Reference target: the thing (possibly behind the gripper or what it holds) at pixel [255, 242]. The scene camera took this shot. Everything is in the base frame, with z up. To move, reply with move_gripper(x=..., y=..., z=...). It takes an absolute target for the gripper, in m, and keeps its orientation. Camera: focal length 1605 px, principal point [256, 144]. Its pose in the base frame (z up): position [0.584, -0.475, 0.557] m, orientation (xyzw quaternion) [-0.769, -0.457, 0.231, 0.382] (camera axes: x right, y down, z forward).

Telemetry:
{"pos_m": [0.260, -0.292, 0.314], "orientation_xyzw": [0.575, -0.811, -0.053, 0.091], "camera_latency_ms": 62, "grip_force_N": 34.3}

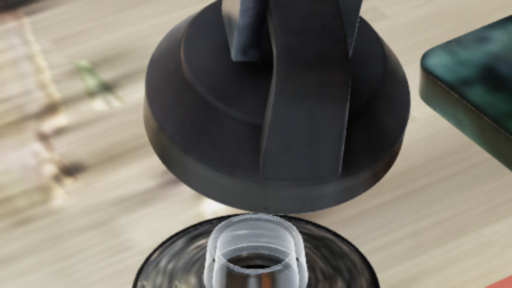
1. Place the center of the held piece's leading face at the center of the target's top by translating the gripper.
move_gripper(x=0.273, y=-0.306, z=0.281)

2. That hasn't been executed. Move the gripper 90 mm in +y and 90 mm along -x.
move_gripper(x=0.170, y=-0.202, z=0.314)
